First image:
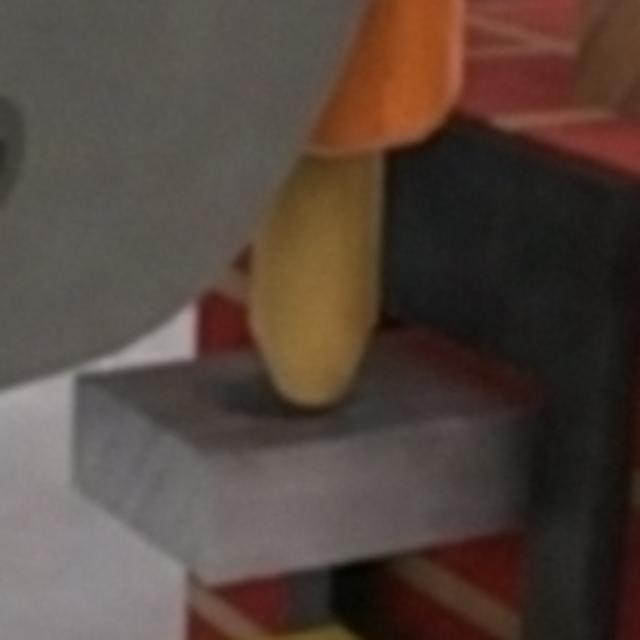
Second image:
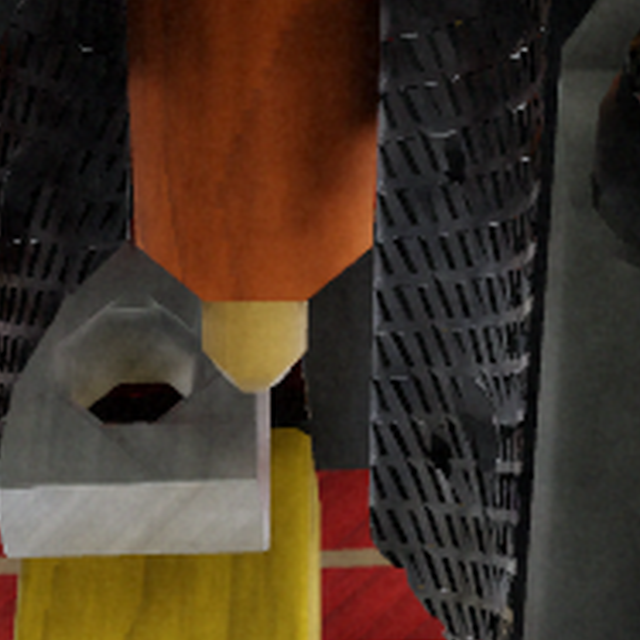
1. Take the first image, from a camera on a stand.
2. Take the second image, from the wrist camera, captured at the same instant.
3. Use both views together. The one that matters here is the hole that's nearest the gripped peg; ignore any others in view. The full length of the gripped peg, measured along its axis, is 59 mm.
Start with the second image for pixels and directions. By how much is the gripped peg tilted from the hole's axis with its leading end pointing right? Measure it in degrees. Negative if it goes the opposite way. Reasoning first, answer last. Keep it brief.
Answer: Leading end at [254, 372]
30 mm back along its center line: [253, 42]
If it were straight, that would be at [204, 9]
The difference has a component of 41.5 px right
At about 18.95 px/mm, that's 41.5 / 18.95 = 2.2 mm
Its back end leans asin(2.2 / 30) = 4° that way, so its leading end points left
Final answer: -4
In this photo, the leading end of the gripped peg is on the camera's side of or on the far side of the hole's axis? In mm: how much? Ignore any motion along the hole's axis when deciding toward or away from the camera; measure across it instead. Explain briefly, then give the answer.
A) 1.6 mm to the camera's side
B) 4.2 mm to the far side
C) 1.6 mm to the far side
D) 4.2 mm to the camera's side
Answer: The second image: leading end at [254, 372], hole at [129, 365]
The first image: leading end at [312, 393], hole at [282, 393]
Let g be the gap along the axis, d the offset away from the second image's camera, and s the offset to the right in the second image
s ≈ 7.3 mm
In the second image it looks -1.6 mm out along the axis: 0.64 g + 0.77 d - 0.02 s = -1.6
In the first image it looks 0.1 mm out along the axis: 0.95 g + 0.2 d - 0.23 s = 0.1
Solving: g = 2.8 mm, d = -4.2 mm
Final answer: D
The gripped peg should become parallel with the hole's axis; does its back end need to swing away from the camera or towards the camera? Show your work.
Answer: If it were straight, the gripped peg would be seen about 40° from end-on
It's seen about 35° from end-on
Its back end leans 40 - 35 = 5° towards the camera, so its leading end points away from the camera
Final answer: away
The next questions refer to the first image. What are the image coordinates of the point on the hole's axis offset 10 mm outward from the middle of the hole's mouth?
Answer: [289, 215]
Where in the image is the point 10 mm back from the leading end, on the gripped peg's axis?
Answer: [316, 210]
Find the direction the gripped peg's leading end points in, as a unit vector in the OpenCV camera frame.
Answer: [0.00, 0.90, 0.43]
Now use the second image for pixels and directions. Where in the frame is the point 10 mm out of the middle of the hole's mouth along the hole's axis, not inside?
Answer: [110, 256]
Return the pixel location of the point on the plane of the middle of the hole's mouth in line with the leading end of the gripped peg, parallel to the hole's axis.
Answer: [258, 401]
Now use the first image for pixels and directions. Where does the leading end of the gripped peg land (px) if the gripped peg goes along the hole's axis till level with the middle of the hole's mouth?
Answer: [309, 443]
